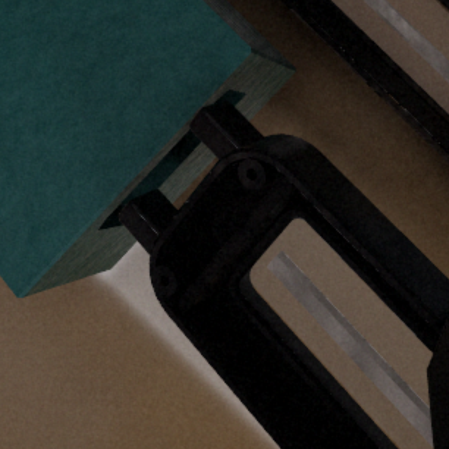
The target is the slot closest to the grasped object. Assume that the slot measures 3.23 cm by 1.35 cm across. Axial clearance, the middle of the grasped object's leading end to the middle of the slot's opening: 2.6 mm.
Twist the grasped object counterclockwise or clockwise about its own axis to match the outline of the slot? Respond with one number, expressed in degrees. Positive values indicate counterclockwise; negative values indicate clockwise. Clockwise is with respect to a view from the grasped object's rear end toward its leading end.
-17

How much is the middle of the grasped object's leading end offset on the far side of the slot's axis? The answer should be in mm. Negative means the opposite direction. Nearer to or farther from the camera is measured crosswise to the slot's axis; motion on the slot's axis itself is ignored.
-15

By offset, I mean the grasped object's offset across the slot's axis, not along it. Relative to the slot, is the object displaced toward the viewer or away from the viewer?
Toward the viewer

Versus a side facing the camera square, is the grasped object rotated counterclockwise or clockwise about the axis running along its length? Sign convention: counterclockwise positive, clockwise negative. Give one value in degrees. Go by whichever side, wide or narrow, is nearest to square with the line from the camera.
+30

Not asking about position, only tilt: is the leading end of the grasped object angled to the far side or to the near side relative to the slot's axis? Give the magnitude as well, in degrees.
1 degree to the far side

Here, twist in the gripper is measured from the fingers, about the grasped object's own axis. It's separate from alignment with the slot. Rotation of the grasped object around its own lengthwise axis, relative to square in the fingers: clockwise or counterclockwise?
counterclockwise

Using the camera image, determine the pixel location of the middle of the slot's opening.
[173, 159]

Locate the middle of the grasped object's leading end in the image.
[171, 157]

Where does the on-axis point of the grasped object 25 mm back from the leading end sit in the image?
[285, 281]

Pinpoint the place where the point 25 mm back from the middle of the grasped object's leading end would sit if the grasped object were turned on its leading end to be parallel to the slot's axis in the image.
[284, 281]

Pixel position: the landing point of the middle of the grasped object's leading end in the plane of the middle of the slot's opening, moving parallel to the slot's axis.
[159, 145]

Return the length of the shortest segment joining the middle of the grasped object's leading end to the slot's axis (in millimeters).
15
